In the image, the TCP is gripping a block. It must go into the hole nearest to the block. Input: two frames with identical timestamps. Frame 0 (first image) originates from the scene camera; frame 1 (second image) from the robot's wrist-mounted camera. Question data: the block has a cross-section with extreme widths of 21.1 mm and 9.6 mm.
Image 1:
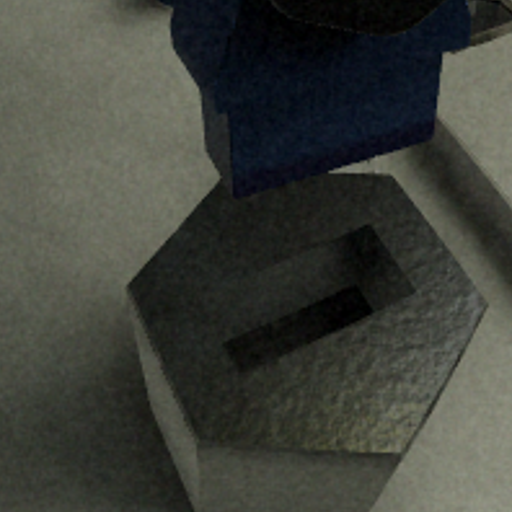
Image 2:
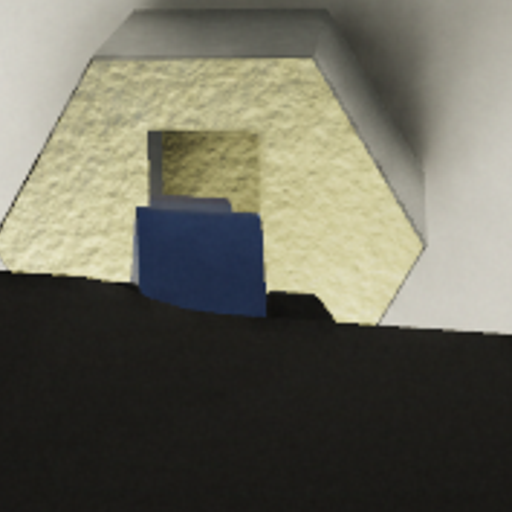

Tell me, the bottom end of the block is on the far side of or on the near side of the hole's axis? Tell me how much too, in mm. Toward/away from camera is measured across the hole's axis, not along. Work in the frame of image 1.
Near side, 0.2 mm
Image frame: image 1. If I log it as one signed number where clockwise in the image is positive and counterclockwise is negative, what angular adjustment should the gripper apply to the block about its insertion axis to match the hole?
-5°
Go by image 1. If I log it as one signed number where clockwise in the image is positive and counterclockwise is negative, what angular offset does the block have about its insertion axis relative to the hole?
5°
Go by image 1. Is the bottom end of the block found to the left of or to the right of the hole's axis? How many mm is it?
Left, 0.5 mm
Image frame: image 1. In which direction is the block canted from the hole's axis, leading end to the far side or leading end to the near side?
Near side
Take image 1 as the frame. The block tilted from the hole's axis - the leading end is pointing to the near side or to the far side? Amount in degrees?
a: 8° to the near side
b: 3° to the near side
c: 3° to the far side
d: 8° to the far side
a
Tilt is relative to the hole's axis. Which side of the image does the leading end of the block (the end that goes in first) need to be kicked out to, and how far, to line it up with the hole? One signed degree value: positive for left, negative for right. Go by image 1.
3°
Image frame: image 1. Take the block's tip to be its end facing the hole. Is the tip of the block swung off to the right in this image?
Yes.
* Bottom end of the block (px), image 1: (321, 144)
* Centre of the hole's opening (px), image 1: (309, 295)
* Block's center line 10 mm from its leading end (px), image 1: (322, 39)
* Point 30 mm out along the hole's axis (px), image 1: (332, 88)
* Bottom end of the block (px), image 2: (181, 304)
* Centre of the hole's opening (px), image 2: (204, 245)
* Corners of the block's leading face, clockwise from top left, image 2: (148, 193), (229, 198), (213, 412), (133, 407)
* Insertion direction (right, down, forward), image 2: [0.16, -0.21, 0.96]
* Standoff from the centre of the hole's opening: 23.8 mm
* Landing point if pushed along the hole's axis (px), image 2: (205, 239)
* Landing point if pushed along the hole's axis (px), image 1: (304, 296)
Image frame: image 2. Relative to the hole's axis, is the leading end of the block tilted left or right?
Left
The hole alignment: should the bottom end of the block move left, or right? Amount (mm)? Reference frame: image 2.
Left, 0.1 mm
